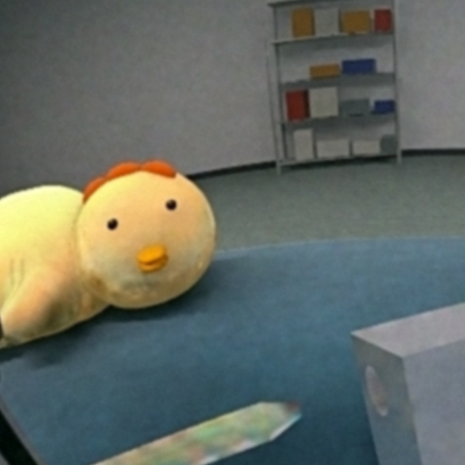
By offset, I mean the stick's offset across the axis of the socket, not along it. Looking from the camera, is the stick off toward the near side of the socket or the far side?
Far side
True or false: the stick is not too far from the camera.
False
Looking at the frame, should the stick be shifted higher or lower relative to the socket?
Lower
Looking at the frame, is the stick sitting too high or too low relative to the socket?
Too high
